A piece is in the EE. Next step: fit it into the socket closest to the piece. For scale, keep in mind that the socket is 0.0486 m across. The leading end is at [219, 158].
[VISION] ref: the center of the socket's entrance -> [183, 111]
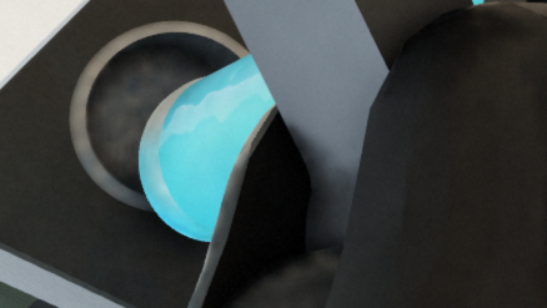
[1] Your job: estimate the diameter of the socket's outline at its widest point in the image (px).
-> 178 px
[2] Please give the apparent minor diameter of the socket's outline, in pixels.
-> 166 px
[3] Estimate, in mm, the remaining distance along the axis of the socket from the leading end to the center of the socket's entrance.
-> 4.4 mm
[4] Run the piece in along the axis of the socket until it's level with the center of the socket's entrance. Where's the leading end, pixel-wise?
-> [211, 161]
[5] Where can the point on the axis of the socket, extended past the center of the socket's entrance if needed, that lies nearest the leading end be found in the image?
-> [190, 107]
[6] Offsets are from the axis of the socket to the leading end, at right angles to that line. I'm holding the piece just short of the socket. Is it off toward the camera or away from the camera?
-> It's off away from the camera.
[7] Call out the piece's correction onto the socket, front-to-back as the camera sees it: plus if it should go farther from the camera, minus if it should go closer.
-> -1.1 mm
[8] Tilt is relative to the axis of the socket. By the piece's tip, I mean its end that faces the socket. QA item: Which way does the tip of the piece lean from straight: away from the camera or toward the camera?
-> The tip leans 7° toward the camera.
